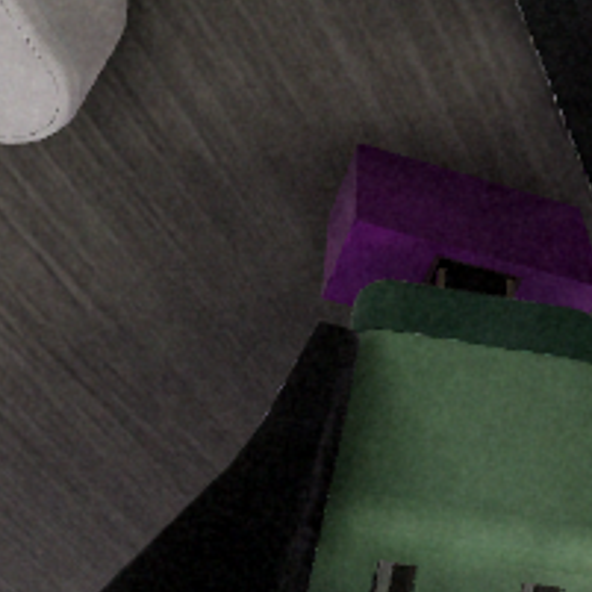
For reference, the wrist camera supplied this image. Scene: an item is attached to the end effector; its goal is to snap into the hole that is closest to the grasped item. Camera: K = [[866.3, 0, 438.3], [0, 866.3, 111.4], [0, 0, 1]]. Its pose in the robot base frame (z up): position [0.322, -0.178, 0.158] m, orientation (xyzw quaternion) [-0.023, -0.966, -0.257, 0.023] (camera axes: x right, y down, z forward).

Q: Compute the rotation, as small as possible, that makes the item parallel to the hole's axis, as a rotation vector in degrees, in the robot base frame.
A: [-1, -7, 0]
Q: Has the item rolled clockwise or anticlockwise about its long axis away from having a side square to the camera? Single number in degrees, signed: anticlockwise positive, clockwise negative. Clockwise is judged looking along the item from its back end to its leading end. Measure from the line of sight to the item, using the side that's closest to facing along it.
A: -8
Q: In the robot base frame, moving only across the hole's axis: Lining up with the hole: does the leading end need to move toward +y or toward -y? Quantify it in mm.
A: 5.8 mm +y
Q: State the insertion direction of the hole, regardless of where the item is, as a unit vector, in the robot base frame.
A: [0.00, 0.00, -1.00]
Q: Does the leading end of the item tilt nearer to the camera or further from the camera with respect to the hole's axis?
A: Further
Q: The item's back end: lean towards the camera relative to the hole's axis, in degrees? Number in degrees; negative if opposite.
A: +2
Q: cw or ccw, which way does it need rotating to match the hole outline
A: cw
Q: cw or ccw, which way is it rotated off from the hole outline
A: ccw
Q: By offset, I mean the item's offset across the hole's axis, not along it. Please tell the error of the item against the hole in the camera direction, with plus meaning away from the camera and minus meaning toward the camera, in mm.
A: -5.8 mm
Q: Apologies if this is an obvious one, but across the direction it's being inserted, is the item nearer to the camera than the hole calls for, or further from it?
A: nearer
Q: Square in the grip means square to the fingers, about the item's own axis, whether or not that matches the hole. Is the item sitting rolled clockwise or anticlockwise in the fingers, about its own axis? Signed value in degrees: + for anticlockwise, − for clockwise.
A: +12
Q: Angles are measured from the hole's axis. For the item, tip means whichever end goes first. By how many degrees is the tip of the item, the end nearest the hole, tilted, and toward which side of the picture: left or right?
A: 7° to the right
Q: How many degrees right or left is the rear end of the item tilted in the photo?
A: 7° left.
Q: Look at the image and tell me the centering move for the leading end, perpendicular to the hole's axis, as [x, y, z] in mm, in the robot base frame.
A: [-0.1, 5.8, 0.0]
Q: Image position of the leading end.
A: (473, 284)
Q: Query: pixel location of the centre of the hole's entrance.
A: (471, 283)
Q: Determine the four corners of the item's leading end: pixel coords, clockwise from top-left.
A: (438, 265), (514, 277), (507, 302), (433, 291)
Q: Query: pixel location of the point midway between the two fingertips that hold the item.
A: (459, 449)
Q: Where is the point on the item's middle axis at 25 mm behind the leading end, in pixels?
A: (469, 385)
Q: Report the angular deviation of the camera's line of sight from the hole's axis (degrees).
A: 41
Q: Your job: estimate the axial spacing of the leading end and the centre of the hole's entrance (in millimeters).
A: 6.8
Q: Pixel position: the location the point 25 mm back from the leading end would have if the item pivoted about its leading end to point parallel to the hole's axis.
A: (487, 387)
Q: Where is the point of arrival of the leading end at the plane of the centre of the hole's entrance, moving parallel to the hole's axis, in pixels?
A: (470, 260)
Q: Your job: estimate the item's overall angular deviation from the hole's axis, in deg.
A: 7
